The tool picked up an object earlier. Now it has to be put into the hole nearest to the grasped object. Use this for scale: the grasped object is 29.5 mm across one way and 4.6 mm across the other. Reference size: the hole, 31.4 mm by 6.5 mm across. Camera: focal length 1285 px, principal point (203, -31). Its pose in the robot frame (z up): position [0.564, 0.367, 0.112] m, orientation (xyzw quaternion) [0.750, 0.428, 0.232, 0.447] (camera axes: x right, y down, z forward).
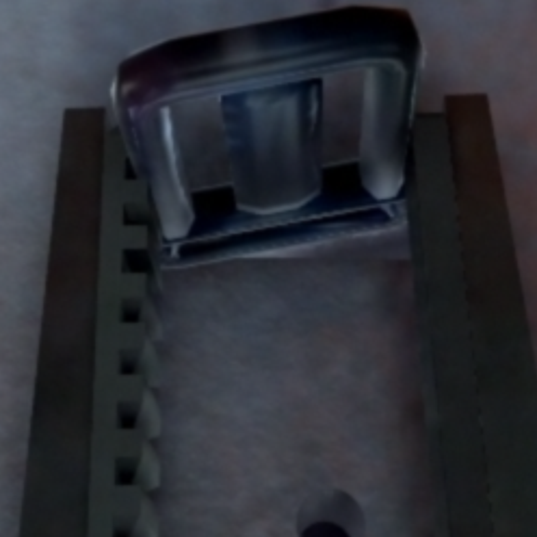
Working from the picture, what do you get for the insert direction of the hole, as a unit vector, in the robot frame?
[0.88, -0.47, 0.00]
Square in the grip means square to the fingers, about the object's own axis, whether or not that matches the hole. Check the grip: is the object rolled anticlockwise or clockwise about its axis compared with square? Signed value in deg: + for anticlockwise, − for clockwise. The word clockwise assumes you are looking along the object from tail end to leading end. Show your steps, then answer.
Across its leading end, its midline runs from (148, 259) to (411, 209)
Square in the fingers, that would run from (146, 238) to (415, 230)
So it's rolled about 9° anticlockwise
Final answer: +9
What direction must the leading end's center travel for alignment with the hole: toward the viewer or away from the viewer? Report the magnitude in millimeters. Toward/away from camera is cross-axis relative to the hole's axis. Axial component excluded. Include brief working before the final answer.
Leading end at (280, 234), hole at (326, 227)
Gap along the axis ≈ 3.5 mm
Pushed straight in, it lands at (280, 244)
Its miss has a component of 18.8 px toward the viewer
Scale that way ≈ 9.32 px/mm
Offset = 18.8 / 9.32 = 2.0 mm
Final answer: 2.0 mm away
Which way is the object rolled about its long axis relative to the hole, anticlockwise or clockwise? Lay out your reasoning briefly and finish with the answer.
Across its leading end, its midline runs from (148, 259) to (411, 209)
Matched to the hole, that would run from (147, 233) to (415, 235)
So it's rolled about 12° anticlockwise
Final answer: Anticlockwise
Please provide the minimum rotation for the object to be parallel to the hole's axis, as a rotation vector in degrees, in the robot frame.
[0, 1, -1]
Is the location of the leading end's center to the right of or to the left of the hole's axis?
Left
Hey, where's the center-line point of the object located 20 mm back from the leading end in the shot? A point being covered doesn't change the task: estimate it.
(274, 160)
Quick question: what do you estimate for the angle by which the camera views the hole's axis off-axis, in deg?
18
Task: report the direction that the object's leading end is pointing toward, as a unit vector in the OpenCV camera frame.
[0.08, 0.50, 0.86]
